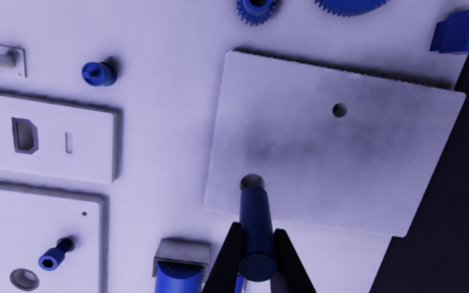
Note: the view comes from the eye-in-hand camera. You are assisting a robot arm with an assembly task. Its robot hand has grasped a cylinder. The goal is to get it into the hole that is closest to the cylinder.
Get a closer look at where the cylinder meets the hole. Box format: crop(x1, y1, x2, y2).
crop(170, 110, 350, 290)
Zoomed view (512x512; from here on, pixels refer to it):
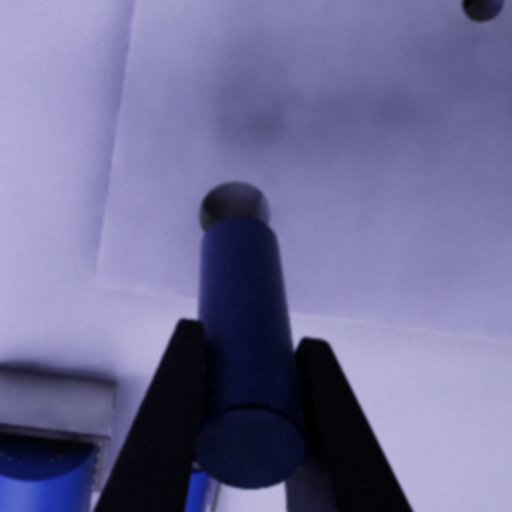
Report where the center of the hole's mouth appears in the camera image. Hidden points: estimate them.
(235, 214)
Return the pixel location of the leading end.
(239, 248)
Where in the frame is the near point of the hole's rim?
(228, 182)
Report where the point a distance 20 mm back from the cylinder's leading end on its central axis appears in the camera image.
(243, 311)
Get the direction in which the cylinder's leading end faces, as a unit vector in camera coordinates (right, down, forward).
[0.04, -0.37, 0.93]
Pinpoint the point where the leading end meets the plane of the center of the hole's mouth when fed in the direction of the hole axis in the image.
(230, 201)
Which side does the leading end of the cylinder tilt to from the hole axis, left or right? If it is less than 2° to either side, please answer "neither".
Right
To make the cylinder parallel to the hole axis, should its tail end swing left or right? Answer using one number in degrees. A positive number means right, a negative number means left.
4
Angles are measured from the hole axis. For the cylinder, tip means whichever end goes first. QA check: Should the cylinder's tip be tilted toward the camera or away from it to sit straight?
The tip should be tilted 4° away from the camera.
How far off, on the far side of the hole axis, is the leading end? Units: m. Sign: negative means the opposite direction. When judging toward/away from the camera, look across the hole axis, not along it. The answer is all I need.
-0.004
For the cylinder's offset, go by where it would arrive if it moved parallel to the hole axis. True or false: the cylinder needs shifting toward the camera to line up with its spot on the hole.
False
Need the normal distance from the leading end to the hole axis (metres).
0.004
